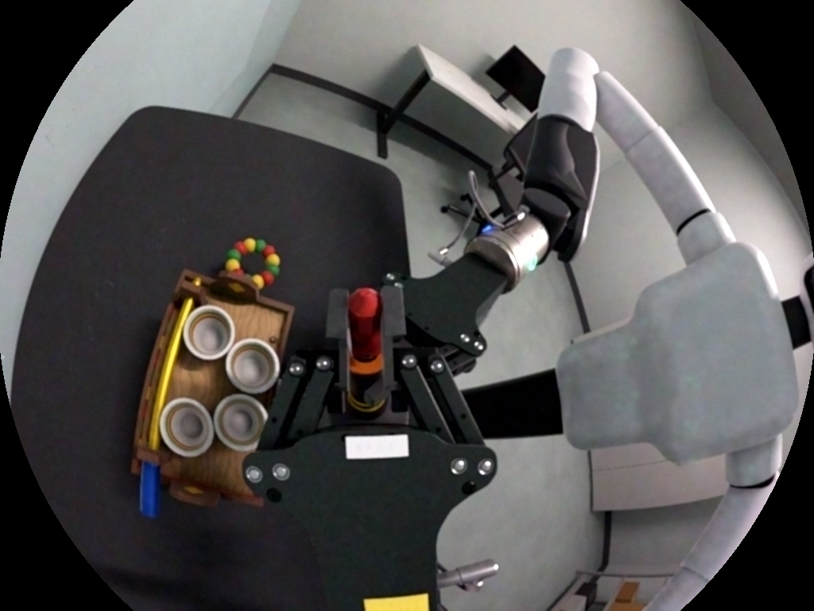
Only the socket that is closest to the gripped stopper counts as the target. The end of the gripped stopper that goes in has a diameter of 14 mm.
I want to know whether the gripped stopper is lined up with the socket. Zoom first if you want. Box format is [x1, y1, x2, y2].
[290, 260, 430, 400]
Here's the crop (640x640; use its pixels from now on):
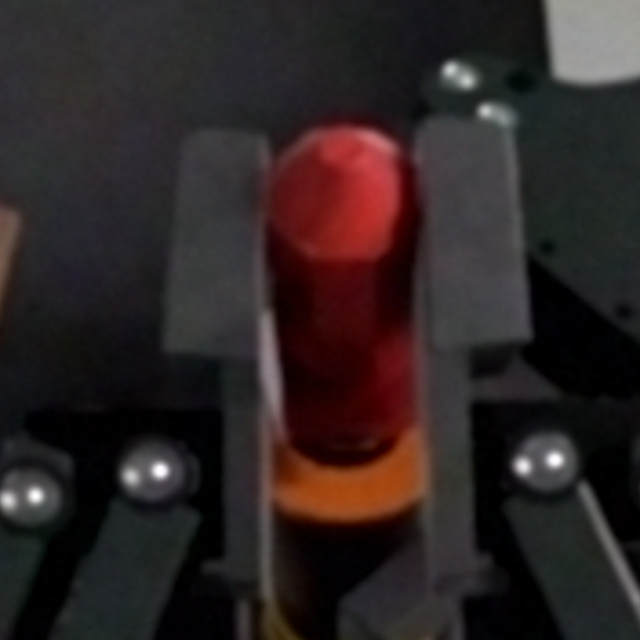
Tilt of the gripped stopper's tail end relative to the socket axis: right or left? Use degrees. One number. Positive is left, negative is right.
0
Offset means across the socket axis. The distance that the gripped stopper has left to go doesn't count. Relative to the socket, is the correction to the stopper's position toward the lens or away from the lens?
Away from the lens
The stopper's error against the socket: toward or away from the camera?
Toward
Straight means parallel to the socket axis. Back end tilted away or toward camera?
toward
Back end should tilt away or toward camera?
away
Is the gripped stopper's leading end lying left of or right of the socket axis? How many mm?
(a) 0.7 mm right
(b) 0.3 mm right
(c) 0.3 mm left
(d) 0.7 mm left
a
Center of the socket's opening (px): [341, 413]
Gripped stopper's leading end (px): [347, 400]
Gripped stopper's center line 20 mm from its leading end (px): [345, 309]
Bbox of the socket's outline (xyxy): [277, 360, 404, 468]
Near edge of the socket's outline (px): [343, 468]
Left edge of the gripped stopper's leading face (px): [286, 402]
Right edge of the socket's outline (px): [404, 411]
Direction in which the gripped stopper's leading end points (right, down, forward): [-0.11, 0.57, 0.81]
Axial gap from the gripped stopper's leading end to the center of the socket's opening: 8.3 mm
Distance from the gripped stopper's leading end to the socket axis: 3.8 mm
